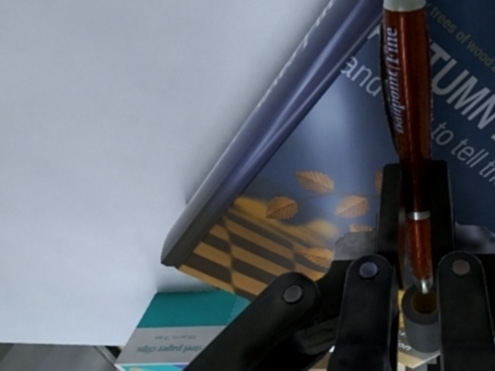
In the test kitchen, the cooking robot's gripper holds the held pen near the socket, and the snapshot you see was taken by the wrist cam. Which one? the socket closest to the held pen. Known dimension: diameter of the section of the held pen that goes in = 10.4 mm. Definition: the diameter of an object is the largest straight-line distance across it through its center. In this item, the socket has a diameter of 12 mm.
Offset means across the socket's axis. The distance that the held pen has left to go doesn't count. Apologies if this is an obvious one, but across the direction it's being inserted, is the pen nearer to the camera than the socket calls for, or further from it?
further

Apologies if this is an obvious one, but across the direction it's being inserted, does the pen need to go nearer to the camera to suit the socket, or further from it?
nearer

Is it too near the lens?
No
